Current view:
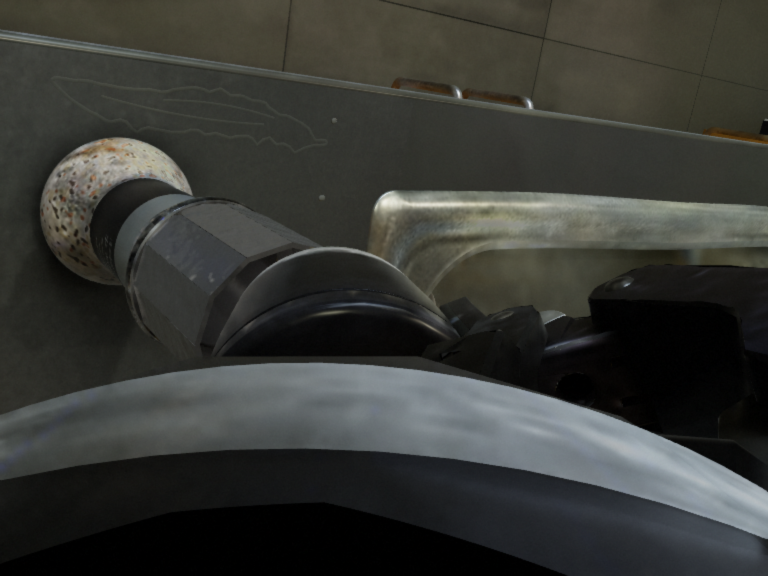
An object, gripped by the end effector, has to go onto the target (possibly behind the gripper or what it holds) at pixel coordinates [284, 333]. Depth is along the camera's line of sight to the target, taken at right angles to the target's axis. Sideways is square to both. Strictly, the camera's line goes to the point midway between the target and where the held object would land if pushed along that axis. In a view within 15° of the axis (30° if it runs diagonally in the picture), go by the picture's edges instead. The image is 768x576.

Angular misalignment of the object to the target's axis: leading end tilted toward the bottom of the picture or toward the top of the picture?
up
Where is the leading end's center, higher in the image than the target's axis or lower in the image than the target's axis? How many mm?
higher, 5.0 mm
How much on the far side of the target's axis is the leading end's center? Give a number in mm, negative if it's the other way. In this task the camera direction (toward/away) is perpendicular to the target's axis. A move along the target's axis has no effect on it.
+1.3
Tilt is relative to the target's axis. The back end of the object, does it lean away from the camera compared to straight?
No
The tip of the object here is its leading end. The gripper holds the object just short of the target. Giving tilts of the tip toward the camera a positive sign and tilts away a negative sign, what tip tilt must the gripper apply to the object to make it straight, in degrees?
+22.3°
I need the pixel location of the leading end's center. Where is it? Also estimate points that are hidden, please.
(331, 342)
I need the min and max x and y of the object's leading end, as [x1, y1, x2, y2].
[228, 245, 430, 430]
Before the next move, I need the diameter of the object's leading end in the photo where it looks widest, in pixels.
203 px
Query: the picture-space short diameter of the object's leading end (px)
184 px
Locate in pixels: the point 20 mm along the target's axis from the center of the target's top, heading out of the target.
(323, 362)
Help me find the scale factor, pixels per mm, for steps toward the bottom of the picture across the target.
3.8
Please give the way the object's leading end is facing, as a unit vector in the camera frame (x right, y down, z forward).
[-0.12, -0.33, 0.93]
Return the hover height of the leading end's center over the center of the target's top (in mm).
16.2 mm
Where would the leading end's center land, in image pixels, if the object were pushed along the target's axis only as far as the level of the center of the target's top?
(299, 320)
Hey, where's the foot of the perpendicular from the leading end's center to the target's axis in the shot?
(315, 356)
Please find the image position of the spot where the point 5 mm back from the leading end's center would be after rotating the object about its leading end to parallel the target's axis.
(341, 349)
